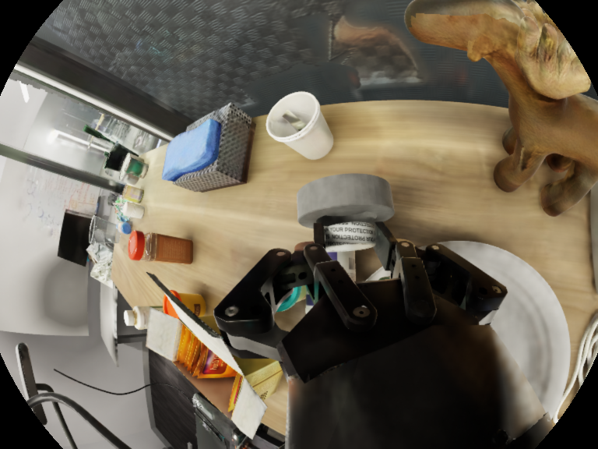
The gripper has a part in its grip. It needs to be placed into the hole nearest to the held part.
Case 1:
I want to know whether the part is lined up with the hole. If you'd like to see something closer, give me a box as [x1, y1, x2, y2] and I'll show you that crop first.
[290, 170, 420, 300]
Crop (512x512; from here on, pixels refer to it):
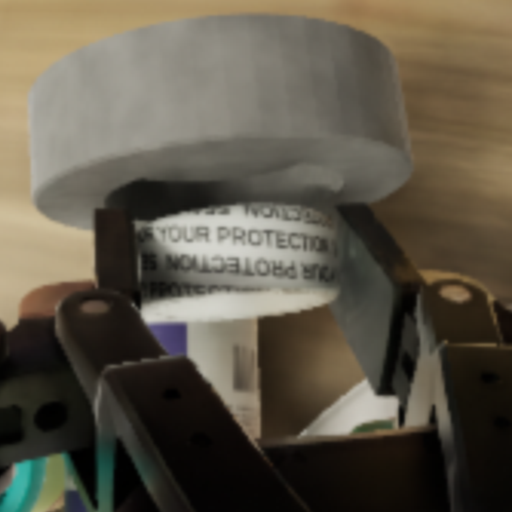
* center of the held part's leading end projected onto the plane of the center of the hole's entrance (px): [228, 201]
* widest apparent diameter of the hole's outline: 240 px
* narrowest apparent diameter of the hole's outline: 58 px
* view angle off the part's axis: 77°
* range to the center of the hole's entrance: 16.8 cm
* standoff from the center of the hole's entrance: 5.4 mm
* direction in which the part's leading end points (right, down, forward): [-0.03, -0.97, 0.25]
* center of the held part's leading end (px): [231, 228]
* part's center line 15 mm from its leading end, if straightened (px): [237, 305]
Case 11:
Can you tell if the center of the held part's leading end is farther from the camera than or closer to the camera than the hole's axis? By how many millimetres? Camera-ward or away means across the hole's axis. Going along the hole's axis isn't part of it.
Can't tell exactly from this view: somewhere between 3.0 mm closer and 7.0 mm farther. A closer look or another angle would help.
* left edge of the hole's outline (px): [105, 207]
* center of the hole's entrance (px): [223, 196]
